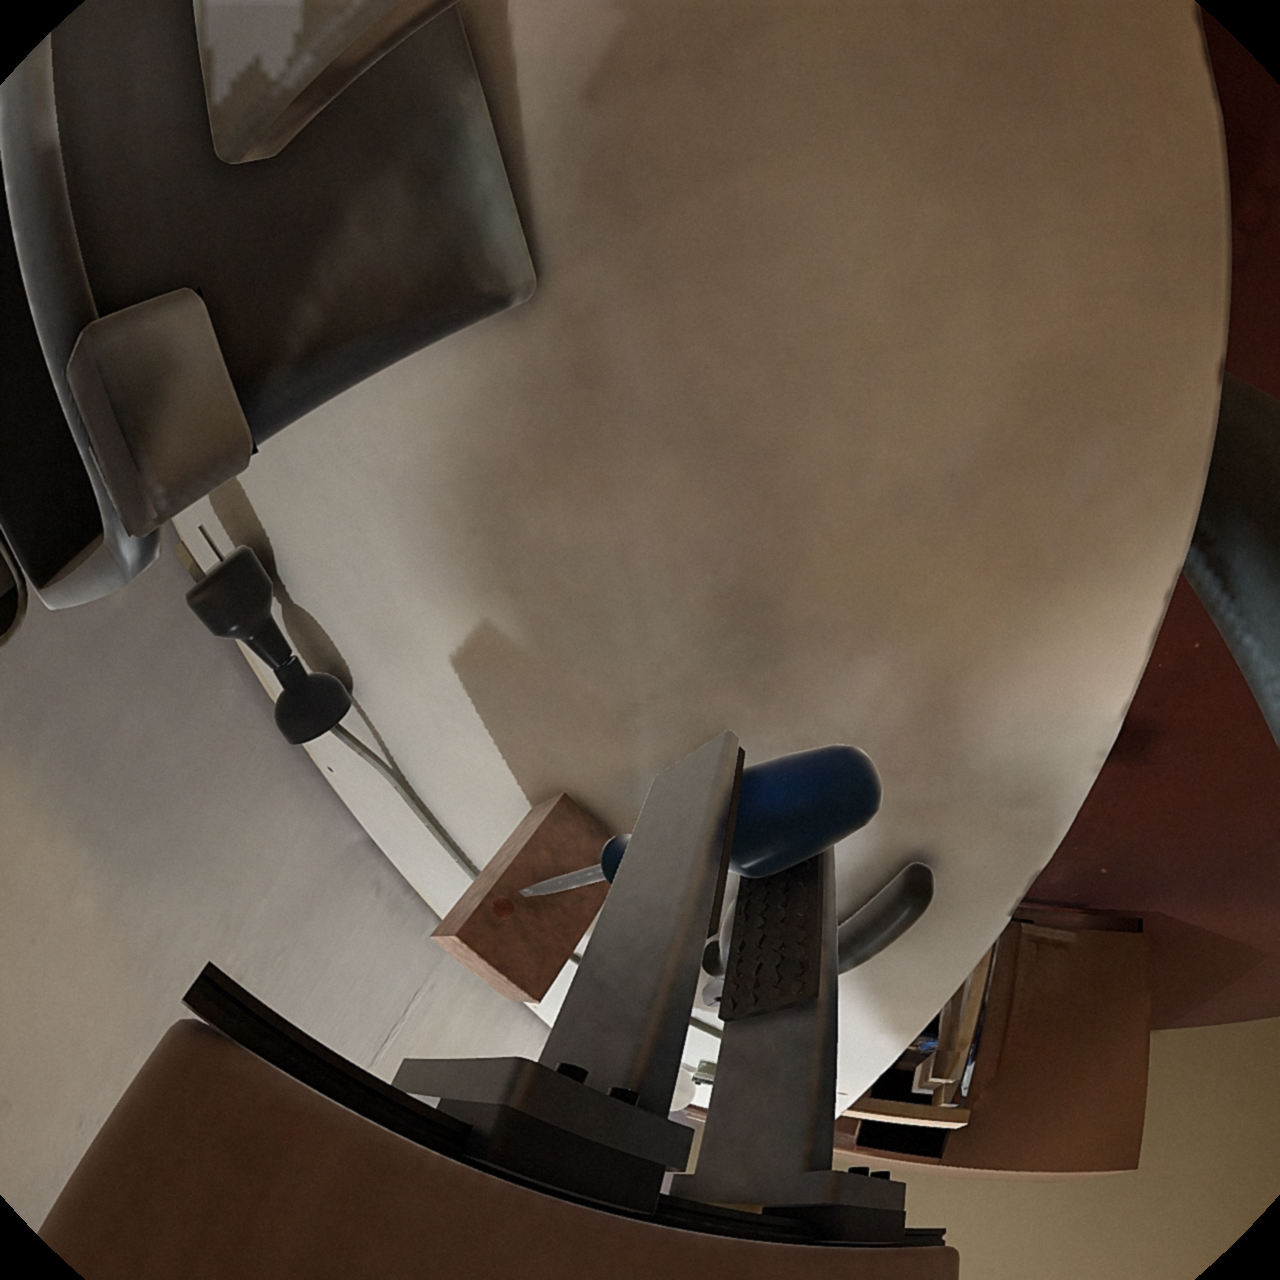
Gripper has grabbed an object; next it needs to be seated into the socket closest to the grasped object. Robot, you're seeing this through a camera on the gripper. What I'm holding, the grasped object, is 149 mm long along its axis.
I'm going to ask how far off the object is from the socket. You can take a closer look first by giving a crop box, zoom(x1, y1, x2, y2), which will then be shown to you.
zoom(480, 840, 580, 940)
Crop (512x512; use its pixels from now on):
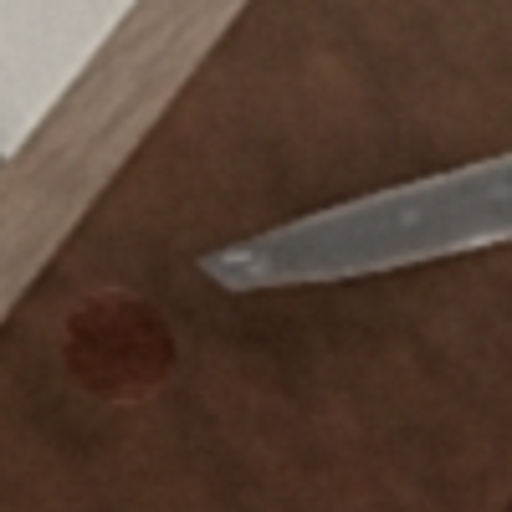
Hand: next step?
Move the object 4 mm toward the bottom of the picture and 9 mm to the near side. Then slide it straight in.
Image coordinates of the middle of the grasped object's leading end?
[217, 275]
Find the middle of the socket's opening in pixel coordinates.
[119, 346]
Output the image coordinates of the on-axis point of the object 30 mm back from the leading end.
[423, 219]
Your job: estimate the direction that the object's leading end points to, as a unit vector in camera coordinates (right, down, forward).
[-0.61, 0.47, 0.64]
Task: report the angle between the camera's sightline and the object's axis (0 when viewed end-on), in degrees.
28°
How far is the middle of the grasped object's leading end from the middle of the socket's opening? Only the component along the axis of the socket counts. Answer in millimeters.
1 mm
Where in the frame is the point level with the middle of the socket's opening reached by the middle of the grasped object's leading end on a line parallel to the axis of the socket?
[211, 276]
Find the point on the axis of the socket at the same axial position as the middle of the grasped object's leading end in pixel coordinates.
[125, 345]
